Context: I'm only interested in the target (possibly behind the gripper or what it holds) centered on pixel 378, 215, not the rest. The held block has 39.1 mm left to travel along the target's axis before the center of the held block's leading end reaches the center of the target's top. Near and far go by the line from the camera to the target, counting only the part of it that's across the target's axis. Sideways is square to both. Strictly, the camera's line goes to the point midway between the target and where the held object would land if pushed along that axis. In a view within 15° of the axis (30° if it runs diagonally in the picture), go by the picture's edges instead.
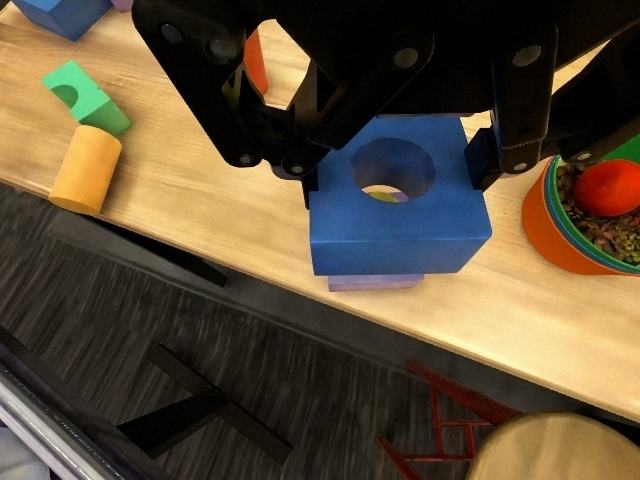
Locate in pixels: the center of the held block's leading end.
[380, 212]
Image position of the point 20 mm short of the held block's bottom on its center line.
[386, 191]
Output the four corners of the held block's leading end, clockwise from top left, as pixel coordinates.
[314, 162], [435, 159], [462, 273], [313, 276]
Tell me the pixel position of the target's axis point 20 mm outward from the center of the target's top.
[383, 203]
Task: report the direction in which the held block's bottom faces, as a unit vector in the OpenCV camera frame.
[0.03, 0.46, 0.89]
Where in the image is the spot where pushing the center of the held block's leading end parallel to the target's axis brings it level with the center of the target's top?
[371, 234]
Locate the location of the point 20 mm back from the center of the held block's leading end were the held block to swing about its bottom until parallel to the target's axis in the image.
[386, 196]
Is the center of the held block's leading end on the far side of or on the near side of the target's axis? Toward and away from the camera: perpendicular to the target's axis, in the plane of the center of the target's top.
near side
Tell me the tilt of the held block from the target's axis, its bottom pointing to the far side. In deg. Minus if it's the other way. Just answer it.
-8
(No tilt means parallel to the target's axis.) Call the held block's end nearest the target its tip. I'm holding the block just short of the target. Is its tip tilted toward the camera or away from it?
Toward the camera.
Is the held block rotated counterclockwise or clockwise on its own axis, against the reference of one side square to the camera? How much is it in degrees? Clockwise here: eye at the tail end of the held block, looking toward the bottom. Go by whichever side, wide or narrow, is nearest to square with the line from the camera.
18° counterclockwise
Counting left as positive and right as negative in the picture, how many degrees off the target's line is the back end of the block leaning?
4°
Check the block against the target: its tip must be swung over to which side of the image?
Left
